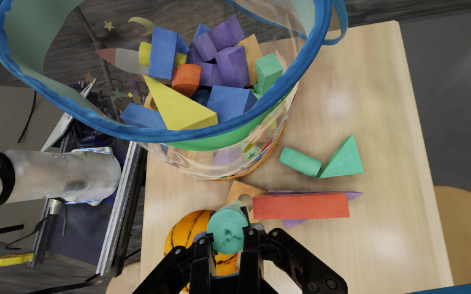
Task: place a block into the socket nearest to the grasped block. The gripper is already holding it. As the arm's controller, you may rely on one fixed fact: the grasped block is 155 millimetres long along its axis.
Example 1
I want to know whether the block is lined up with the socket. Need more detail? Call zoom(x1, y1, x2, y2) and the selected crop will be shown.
zoom(200, 170, 300, 270)
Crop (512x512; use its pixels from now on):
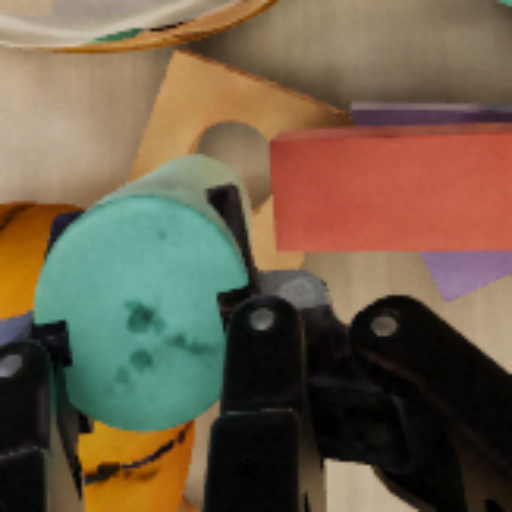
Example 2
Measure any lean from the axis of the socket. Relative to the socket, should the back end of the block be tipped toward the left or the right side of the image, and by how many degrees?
Toward the left side, 7 degrees
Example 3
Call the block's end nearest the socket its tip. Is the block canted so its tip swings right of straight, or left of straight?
Left
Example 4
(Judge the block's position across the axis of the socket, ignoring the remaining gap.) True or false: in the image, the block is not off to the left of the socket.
False
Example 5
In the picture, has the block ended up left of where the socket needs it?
Yes
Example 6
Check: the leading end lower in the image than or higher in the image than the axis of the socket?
Lower
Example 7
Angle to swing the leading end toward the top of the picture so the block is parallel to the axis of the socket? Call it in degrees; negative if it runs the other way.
+5
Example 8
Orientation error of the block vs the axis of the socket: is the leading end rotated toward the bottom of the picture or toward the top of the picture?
Down
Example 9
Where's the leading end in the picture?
[195, 212]
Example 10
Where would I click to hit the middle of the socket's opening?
[231, 171]
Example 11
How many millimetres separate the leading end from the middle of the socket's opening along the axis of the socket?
Can't tell exactly when looking along the axis: about 55 to 94 mm. A side view would settle it.
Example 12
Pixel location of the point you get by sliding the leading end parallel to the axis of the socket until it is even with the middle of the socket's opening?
[224, 183]
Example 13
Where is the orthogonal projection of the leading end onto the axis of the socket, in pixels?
[203, 197]
